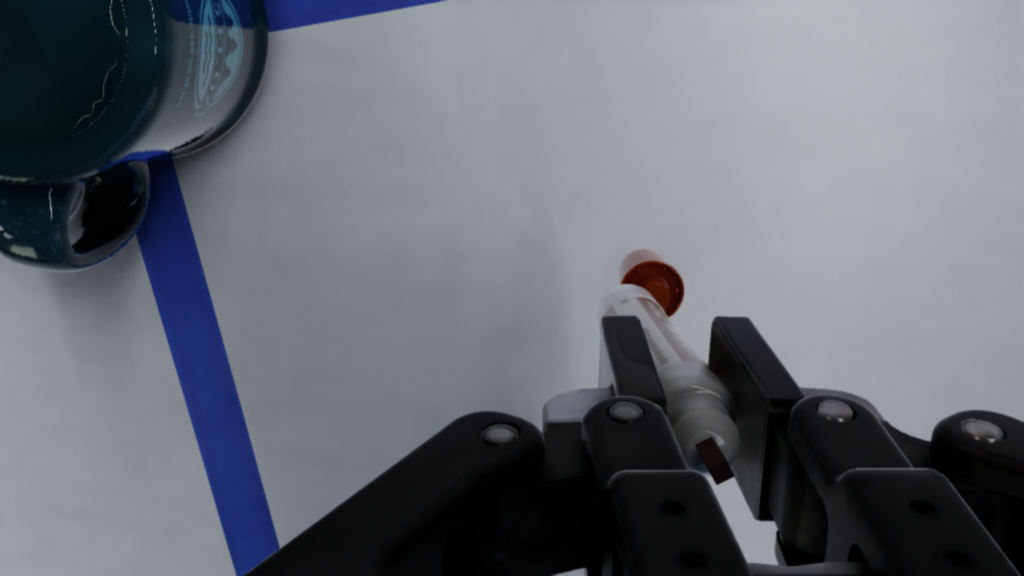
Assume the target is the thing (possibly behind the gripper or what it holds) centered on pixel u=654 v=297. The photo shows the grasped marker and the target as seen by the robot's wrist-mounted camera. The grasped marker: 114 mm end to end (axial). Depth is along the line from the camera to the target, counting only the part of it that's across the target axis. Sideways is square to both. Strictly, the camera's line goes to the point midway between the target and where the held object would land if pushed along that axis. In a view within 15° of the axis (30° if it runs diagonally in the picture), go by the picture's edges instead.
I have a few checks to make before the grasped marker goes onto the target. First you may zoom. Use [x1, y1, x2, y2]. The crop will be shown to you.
[570, 210, 740, 380]
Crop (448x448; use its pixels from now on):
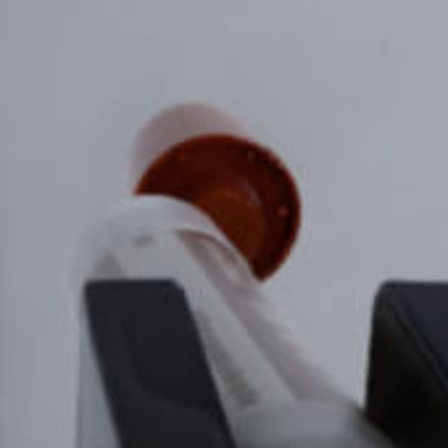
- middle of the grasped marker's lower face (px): (148, 277)
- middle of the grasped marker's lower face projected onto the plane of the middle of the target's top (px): (146, 270)
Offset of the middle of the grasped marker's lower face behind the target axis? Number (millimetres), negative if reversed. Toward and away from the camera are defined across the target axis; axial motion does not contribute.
1
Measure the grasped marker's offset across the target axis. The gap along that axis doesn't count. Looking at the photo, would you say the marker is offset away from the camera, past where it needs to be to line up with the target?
Yes
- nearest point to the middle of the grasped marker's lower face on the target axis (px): (225, 237)
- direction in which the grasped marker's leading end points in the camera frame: [0.00, -0.18, 0.98]
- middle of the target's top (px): (222, 231)
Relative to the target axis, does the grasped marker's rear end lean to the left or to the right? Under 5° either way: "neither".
neither
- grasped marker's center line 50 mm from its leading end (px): (224, 403)
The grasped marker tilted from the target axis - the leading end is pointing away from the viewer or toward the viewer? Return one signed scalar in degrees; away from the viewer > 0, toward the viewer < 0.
4
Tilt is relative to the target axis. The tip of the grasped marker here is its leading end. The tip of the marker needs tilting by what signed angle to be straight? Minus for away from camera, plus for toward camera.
+4°
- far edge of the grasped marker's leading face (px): (178, 354)
